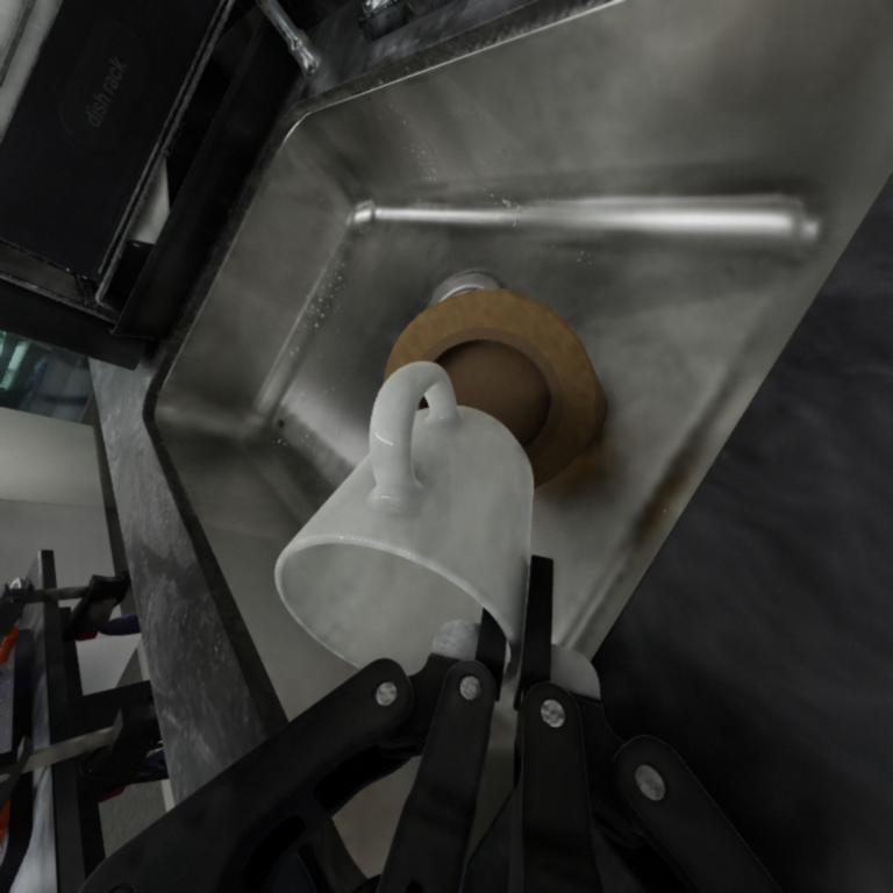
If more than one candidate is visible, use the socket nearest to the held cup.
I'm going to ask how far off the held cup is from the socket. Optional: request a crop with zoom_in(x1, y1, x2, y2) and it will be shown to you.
zoom_in(220, 270, 680, 730)
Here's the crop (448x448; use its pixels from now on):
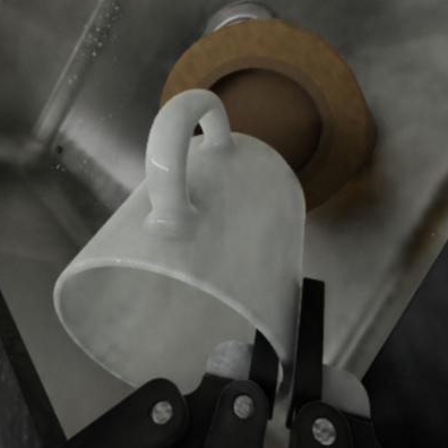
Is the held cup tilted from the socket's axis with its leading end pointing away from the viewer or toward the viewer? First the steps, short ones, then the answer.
If it were straight, the held cup would be seen about 32° from end-on
It's seen about 38° from end-on
Its rear end leans 38 - 32 = 6° away from the viewer, so its leading end points toward the viewer
So: toward
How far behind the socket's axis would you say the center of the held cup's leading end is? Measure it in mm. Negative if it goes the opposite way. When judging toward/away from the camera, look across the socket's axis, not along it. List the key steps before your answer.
Leading end at (233, 186), socket at (255, 134)
Gap along the axis ≈ 32.6 mm
Pushed straight in, it lands at (245, 160)
Its miss has a component of 28.0 px away from the viewer
Scale that way ≈ 1.52 px/mm
Offset = 28.0 / 1.52 = 18.4 mm
So: +18.4
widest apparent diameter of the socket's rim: 130 px
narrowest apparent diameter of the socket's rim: 121 px
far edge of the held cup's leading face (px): (216, 225)
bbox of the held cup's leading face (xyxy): [176, 130, 296, 232]
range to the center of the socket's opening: 19.6 cm
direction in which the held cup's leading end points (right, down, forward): [0.27, -0.54, 0.80]
